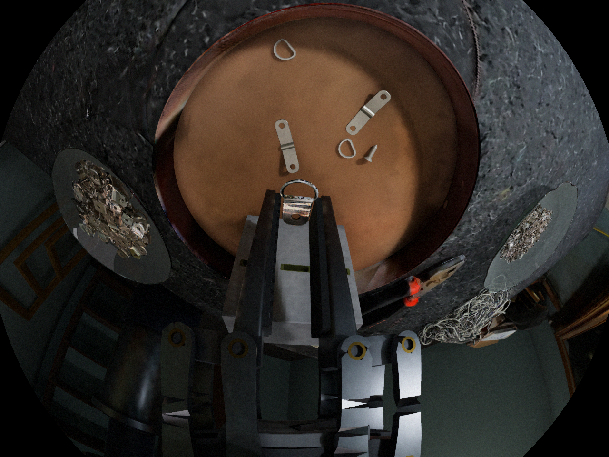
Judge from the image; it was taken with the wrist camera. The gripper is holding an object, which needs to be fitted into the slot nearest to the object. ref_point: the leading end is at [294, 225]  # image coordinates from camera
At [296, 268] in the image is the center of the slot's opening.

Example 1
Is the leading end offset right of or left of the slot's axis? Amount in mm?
Left, 5.2 mm
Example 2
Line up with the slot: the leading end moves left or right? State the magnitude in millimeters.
Right, 5.2 mm
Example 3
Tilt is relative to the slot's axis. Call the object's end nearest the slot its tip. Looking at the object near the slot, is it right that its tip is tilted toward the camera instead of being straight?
No
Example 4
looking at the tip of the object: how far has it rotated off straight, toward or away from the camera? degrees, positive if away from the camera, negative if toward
+7.1°
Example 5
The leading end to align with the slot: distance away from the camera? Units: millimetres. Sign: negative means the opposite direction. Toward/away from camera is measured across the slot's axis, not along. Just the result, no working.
-3.6
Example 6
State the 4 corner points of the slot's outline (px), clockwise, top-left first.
[283, 264], [308, 266], [308, 271], [283, 269]
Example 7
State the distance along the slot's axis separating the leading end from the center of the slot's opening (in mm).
32.3 mm
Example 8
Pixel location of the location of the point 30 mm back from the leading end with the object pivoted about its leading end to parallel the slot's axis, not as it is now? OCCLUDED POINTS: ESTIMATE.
[301, 176]
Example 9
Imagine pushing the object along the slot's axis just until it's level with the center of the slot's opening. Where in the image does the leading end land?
[288, 262]
